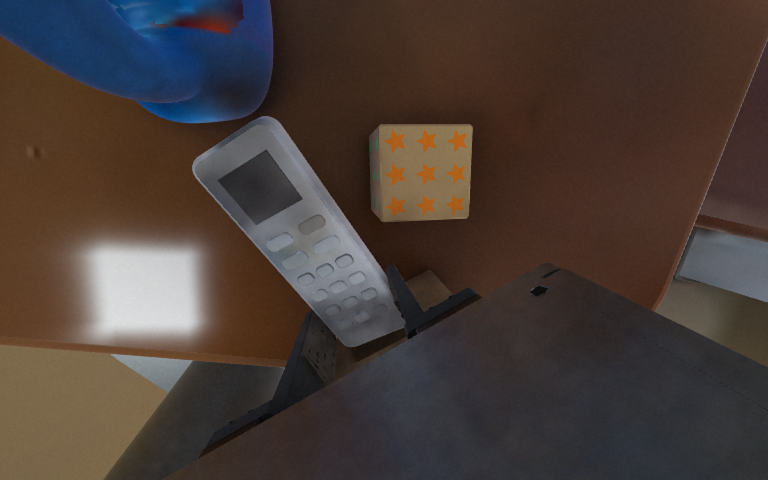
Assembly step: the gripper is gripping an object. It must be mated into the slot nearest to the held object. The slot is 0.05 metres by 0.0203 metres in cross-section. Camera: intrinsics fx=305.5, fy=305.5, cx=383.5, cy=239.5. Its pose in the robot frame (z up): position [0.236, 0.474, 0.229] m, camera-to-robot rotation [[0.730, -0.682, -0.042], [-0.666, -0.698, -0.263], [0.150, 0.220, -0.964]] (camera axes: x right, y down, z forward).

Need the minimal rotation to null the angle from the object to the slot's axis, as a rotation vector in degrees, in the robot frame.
[-11, 3, -6]
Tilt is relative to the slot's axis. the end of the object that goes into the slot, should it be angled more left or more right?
left
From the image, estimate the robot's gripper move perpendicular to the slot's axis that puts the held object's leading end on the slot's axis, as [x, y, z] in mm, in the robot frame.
[-0.4, 0.1, 4.2]
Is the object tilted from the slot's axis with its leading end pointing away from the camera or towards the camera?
Away
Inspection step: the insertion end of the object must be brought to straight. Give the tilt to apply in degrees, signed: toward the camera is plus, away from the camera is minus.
10°
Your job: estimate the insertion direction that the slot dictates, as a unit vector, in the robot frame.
[-0.29, -0.96, 0.00]
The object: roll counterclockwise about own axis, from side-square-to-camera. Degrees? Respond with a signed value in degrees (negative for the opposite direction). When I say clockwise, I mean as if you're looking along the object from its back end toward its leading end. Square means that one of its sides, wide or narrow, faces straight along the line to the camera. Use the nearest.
-27
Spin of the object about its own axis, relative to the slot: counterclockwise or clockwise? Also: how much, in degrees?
Clockwise, 15°
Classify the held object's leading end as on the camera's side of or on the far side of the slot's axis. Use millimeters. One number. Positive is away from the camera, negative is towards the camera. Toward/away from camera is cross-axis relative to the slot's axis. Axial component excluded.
4.2
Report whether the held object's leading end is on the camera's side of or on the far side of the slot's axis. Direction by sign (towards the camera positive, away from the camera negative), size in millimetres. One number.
-4.2
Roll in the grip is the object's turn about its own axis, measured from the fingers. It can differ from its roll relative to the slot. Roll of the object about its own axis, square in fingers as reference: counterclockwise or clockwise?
Clockwise
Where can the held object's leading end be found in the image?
[380, 330]
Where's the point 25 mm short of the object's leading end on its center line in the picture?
[359, 303]
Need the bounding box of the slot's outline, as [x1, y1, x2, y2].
[346, 315, 421, 363]
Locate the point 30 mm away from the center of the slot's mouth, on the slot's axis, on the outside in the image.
[361, 298]
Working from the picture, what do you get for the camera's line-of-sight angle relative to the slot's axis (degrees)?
59°
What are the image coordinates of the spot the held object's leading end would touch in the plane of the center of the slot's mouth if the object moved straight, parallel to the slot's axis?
[382, 334]
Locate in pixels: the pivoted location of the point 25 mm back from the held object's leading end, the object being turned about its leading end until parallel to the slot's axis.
[362, 297]
